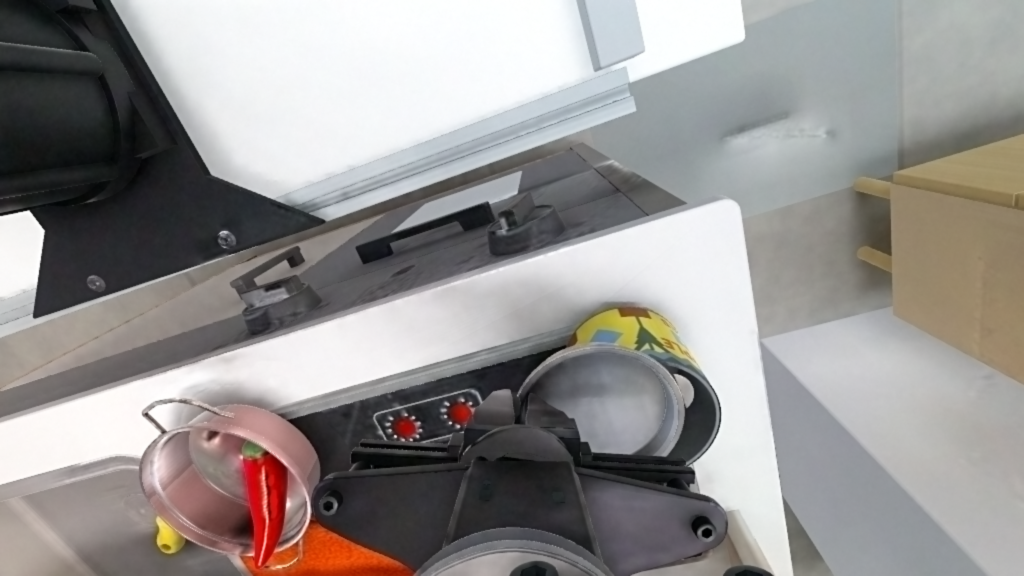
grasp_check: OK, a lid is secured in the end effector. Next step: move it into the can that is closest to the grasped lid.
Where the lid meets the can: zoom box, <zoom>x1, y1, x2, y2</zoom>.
<zoom>350, 166, 760, 576</zoom>
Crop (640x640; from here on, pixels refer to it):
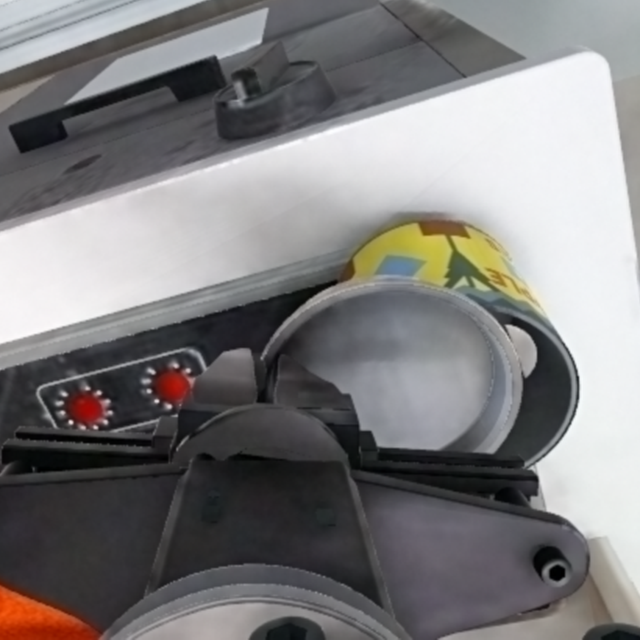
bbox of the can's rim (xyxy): [354, 310, 571, 482]
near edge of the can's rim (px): [438, 312]
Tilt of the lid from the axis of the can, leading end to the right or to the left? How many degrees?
left, 1°
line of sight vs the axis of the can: 41°
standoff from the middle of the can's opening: 8.6 mm
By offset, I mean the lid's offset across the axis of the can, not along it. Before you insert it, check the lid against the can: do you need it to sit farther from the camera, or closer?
Farther
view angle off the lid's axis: 38°
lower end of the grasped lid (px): [381, 373]
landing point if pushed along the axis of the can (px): [377, 353]
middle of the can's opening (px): [461, 401]
